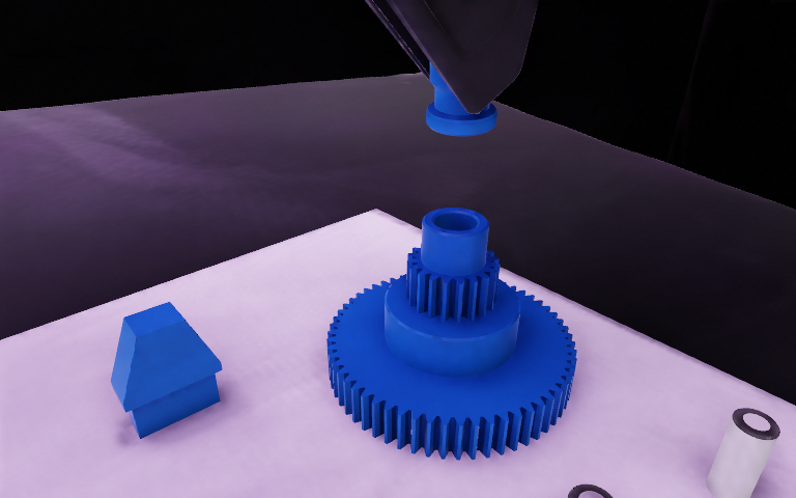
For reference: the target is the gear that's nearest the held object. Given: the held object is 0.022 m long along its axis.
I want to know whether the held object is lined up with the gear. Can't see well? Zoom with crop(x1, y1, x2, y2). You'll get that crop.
crop(340, 90, 530, 280)
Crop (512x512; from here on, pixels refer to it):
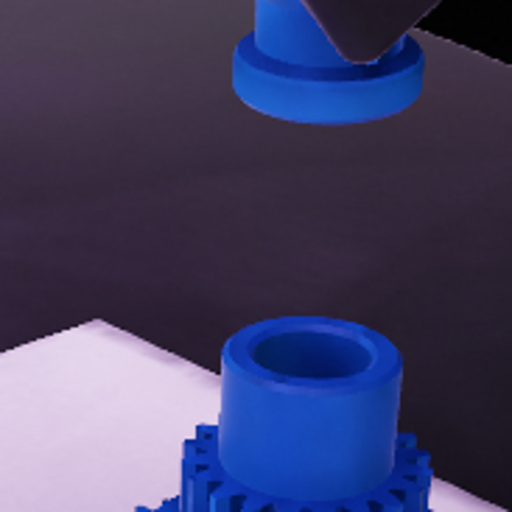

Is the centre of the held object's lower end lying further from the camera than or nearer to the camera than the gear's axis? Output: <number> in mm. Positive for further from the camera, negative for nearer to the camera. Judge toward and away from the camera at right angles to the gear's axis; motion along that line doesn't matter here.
-0.1

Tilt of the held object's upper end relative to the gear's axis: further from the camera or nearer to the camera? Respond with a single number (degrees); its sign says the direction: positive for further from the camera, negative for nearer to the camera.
-6
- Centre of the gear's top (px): [312, 350]
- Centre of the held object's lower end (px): [326, 90]
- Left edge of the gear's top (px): [221, 345]
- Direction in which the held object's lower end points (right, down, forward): [0.02, 0.83, 0.56]
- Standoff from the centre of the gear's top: 22.2 mm
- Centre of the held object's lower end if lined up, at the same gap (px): [328, 89]
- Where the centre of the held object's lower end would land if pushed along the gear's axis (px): [310, 350]
